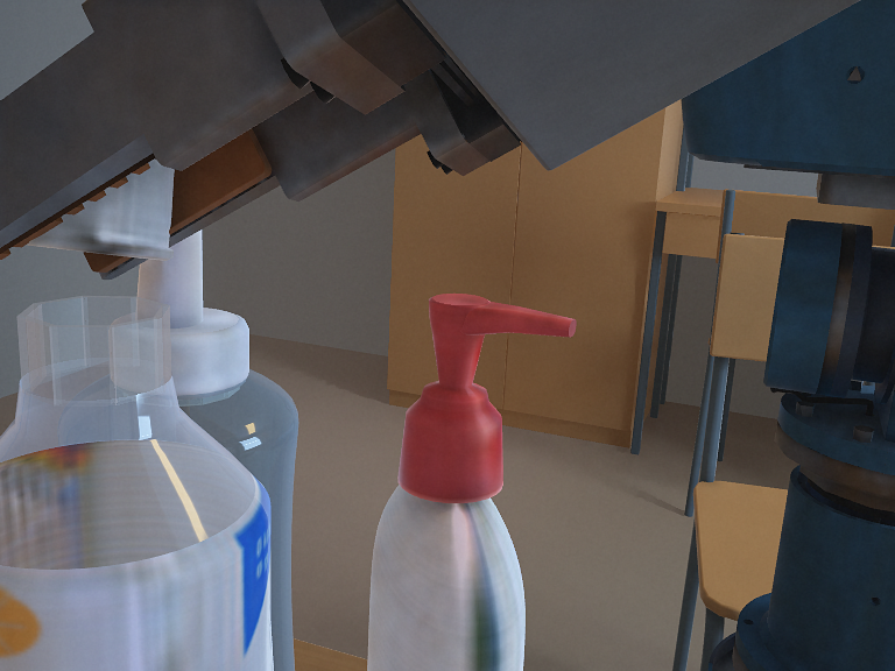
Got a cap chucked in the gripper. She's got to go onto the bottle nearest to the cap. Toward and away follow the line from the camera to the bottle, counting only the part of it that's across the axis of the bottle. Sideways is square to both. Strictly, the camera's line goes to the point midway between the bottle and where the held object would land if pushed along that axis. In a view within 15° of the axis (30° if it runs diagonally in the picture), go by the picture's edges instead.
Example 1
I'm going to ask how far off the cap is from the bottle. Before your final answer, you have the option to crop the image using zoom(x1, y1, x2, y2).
zoom(0, 190, 270, 460)
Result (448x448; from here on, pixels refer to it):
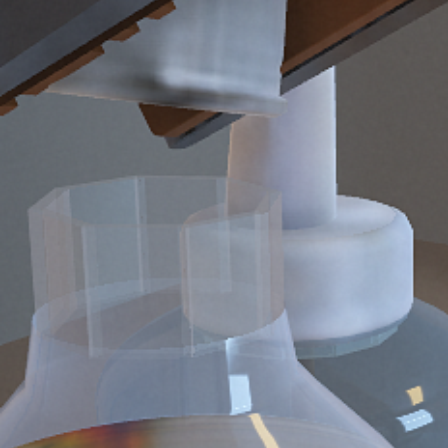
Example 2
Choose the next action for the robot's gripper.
Tilt the cap's tail end 8° left and 9° toward the camera, pivoting on its bottom. Move the cap 2.6 mm right and 3.3 mm away from the camera. Then push it straight on.
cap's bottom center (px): (126,99)
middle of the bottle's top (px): (159,200)
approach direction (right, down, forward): [-0.05, 0.97, 0.25]
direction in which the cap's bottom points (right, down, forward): [-0.12, 0.99, 0.05]
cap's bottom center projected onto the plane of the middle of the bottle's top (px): (132,208)
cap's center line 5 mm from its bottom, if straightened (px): (123,49)
